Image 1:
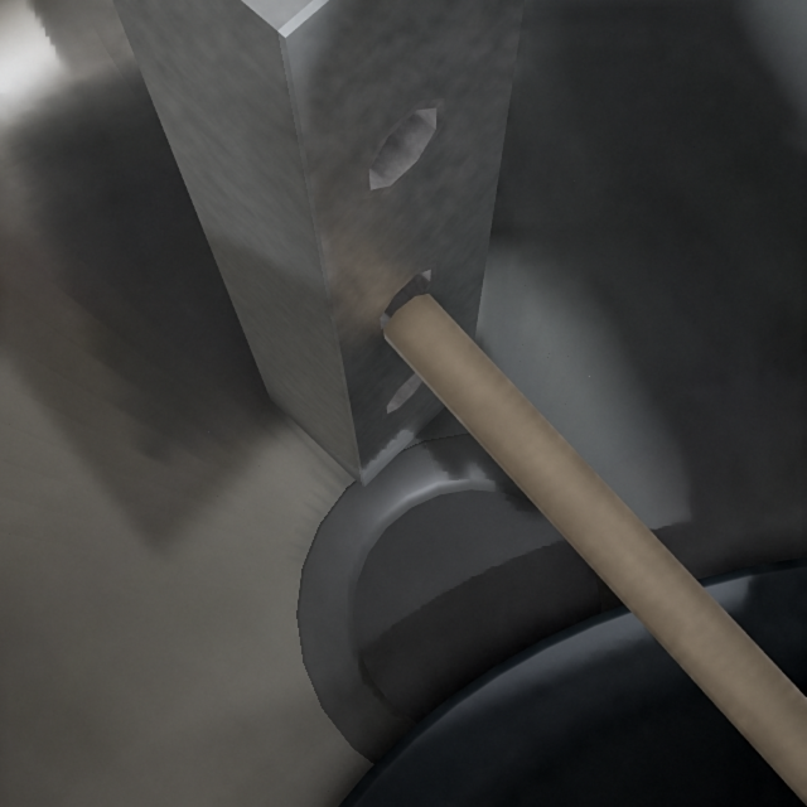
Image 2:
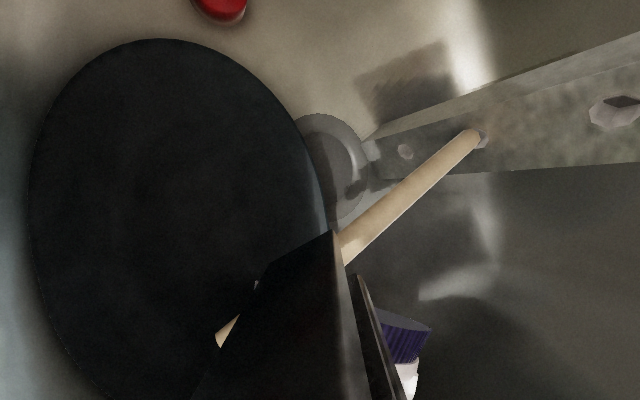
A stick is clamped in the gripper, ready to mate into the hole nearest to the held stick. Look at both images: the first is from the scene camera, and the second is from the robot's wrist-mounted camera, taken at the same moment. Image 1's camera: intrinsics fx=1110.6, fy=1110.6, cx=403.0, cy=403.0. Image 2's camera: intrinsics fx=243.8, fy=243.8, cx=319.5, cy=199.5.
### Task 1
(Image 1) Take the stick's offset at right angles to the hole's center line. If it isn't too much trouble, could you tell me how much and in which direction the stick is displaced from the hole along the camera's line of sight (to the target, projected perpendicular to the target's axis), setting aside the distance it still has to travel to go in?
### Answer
1 mm away from the camera
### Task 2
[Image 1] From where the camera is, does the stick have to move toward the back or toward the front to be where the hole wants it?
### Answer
front
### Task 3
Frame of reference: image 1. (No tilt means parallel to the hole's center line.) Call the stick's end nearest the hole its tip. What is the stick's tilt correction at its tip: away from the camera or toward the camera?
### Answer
The tip needs 4° toward the camera.
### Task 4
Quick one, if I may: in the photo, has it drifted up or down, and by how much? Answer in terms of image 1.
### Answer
Down, 2 mm
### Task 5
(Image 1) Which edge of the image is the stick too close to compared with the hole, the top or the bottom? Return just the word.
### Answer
bottom
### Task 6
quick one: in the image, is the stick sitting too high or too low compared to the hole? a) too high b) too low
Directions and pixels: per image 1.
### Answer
b
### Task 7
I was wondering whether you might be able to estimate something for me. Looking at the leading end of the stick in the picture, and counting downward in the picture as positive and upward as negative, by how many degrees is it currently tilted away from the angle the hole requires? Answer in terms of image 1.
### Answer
-5°
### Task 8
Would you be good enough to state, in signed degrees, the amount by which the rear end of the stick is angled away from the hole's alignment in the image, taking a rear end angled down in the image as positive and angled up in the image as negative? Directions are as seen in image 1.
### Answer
+5°
